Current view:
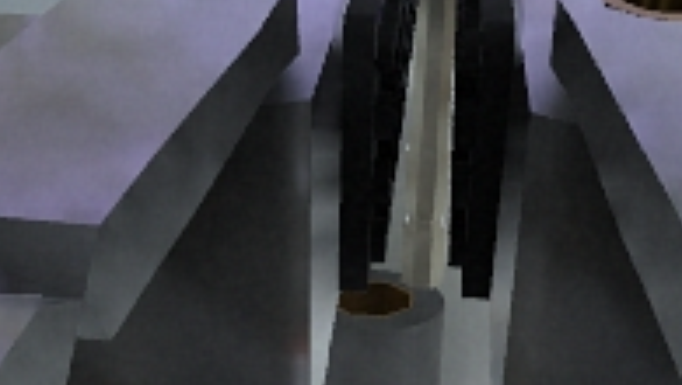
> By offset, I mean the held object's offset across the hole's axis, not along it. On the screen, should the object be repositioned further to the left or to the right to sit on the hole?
It should be repositioned further to the left.
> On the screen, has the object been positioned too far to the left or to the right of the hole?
It has been positioned too far to the right.
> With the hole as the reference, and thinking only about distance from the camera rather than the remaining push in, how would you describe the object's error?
Closer to the camera than the target
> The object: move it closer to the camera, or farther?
Farther
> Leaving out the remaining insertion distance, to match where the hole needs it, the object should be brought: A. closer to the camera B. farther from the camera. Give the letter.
B
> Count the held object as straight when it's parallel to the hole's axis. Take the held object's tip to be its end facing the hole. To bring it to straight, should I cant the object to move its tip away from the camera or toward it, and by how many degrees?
Tip toward the camera, 4°
